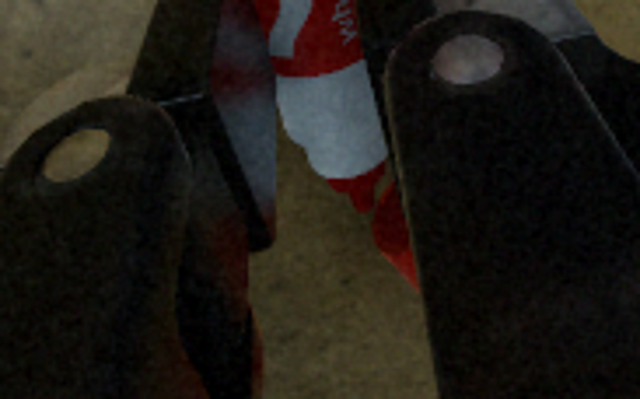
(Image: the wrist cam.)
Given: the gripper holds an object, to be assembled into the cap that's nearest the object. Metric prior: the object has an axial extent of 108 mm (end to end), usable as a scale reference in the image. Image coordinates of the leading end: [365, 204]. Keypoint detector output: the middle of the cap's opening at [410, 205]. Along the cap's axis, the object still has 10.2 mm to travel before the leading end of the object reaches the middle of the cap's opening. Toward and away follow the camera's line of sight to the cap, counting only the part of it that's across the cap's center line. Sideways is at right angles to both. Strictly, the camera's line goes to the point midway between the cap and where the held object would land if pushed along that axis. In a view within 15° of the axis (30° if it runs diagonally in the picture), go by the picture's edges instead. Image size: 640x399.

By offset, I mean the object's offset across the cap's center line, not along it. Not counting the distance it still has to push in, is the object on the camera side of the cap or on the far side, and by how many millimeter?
On the camera side, 5.4 mm.
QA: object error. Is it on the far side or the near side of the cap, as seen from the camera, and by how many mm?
Near side, 5.4 mm
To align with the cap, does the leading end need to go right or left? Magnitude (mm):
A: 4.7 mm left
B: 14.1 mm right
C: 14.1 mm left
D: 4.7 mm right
D
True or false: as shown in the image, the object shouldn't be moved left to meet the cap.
True
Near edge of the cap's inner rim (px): [430, 225]
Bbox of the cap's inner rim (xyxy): [378, 169, 443, 245]
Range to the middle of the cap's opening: 11.1 cm
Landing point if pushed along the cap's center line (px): [406, 246]
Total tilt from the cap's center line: 26°
